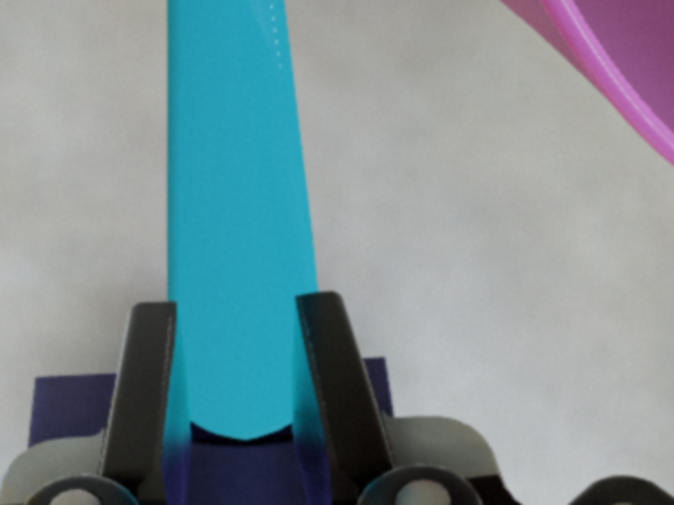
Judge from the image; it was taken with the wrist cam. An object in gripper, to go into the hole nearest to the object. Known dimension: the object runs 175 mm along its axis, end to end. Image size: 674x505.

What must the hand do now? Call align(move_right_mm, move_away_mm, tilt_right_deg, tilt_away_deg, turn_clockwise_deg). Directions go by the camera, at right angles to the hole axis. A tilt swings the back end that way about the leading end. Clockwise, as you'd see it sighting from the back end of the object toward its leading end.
align(1.0, 2.7, -2, -23, 0)
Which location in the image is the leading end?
(246, 430)
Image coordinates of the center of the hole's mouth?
(251, 421)
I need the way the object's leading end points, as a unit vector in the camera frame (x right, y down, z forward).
[0.09, 0.82, 0.57]
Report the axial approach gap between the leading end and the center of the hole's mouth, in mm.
2.5 mm
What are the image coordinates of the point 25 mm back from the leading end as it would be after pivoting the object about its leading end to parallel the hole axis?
(239, 362)
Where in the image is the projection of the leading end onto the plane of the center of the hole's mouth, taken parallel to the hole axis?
(246, 435)
